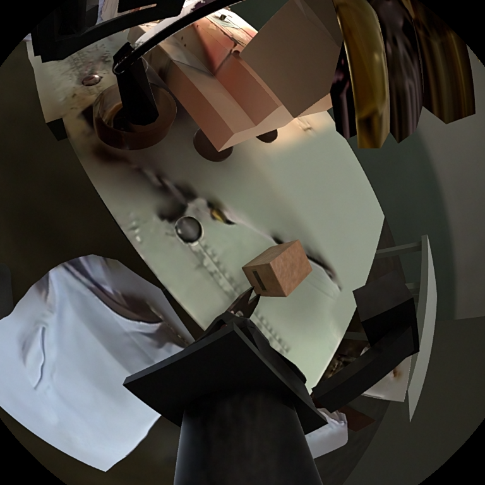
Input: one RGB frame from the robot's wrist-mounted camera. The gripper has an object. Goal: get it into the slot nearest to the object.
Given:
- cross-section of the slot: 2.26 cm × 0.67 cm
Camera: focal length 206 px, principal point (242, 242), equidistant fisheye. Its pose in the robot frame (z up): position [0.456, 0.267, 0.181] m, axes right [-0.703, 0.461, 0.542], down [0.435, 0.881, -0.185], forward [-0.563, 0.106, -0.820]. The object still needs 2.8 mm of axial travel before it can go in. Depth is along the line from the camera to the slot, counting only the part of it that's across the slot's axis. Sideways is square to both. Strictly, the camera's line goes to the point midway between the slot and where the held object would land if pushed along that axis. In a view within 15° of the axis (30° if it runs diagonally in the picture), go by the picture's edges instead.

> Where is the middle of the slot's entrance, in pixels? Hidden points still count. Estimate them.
(259, 280)
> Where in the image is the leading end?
(256, 290)
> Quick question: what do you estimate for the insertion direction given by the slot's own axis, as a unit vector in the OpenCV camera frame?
[0.70, -0.44, 0.56]
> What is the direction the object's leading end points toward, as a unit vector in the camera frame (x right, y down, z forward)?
[0.54, -0.55, 0.64]
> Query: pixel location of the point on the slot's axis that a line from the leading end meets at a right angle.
(257, 282)
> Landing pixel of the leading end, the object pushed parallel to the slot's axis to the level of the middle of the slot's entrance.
(258, 288)
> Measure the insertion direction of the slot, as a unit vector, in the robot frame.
[-1.00, 0.00, 0.00]
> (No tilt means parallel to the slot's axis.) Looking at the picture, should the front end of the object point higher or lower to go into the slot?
lower
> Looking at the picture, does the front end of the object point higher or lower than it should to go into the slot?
higher
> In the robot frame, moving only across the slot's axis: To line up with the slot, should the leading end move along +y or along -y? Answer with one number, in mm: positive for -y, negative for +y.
+9.3
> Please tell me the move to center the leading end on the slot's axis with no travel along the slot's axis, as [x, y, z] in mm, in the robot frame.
[0.0, -9.3, 9.0]
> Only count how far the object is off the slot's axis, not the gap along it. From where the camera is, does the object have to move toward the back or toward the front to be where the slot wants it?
front
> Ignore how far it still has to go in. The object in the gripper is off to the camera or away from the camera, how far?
Away from the camera, 11.8 mm.
